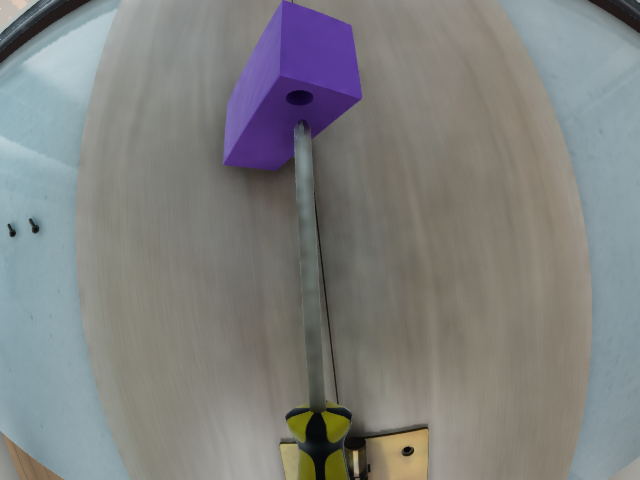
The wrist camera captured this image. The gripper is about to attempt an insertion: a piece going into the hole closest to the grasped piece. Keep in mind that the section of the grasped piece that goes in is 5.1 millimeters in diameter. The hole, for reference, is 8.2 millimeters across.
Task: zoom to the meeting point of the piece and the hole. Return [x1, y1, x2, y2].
[200, 50, 370, 220]
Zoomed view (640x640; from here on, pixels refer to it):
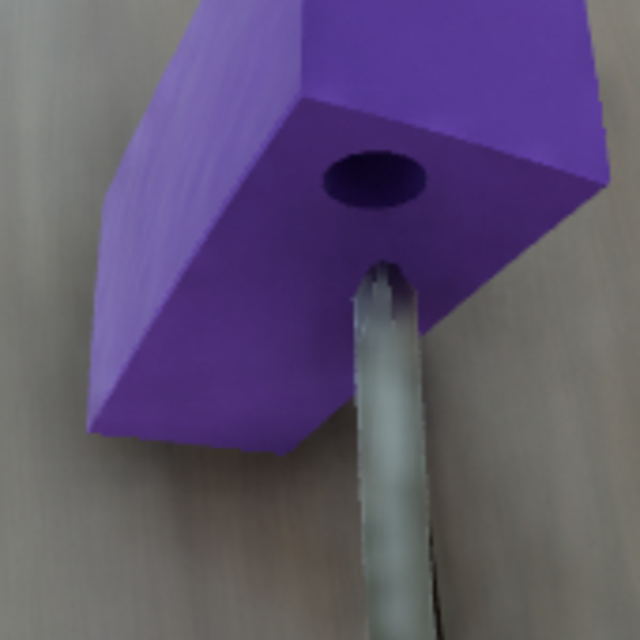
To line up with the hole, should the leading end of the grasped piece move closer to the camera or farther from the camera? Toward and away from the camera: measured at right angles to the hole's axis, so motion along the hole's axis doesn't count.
Closer
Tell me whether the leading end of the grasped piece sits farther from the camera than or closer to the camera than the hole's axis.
Farther
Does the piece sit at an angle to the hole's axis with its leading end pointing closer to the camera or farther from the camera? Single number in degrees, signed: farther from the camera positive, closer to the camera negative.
-4
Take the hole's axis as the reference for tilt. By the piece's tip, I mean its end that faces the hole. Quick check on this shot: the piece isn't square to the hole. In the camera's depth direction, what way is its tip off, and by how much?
Toward the camera, 4°
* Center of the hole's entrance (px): (374, 181)
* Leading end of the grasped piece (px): (383, 262)
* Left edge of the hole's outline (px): (321, 183)
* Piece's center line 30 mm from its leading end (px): (398, 617)
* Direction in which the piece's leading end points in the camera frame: [-0.05, -1.00, 0.05]
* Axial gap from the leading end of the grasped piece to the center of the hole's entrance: 0.0034 m
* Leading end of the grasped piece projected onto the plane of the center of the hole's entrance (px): (382, 228)
